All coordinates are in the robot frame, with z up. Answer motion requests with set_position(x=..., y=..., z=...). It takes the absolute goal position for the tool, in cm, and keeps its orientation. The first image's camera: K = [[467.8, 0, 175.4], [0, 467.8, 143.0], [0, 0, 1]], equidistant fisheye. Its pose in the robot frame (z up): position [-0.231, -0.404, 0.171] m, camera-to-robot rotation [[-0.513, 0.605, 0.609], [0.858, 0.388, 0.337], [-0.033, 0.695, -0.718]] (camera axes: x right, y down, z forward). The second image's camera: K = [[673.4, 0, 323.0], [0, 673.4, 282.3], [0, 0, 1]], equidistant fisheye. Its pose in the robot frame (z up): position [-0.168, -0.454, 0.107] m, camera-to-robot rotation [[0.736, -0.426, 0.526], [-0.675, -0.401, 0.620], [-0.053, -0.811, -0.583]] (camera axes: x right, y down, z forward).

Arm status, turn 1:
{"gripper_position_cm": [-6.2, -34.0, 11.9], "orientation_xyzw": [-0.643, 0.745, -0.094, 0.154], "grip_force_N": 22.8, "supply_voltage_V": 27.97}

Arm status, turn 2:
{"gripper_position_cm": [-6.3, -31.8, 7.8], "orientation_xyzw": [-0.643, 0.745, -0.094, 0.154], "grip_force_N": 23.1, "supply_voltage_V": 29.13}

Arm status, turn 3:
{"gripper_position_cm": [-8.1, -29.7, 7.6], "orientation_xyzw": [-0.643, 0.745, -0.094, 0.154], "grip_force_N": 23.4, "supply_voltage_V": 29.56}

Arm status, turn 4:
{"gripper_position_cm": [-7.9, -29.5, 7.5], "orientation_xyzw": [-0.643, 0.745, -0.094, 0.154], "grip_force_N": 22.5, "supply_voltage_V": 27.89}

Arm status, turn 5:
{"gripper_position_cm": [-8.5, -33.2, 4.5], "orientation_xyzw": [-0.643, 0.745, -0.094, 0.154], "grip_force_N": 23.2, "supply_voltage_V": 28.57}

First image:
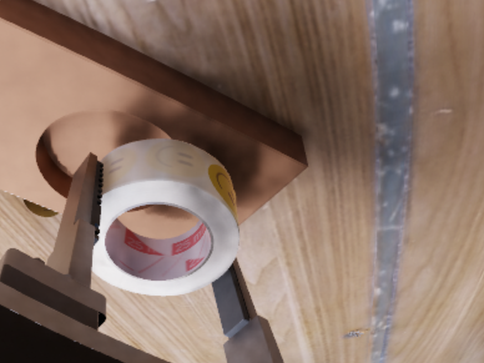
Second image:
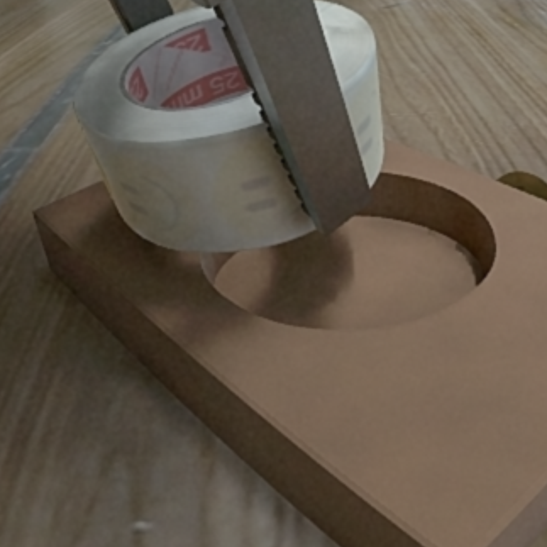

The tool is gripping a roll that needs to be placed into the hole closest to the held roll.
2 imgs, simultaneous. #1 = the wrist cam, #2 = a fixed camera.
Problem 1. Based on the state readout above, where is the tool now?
[-8.5, -33.2, 4.5]
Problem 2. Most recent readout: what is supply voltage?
28.57 V
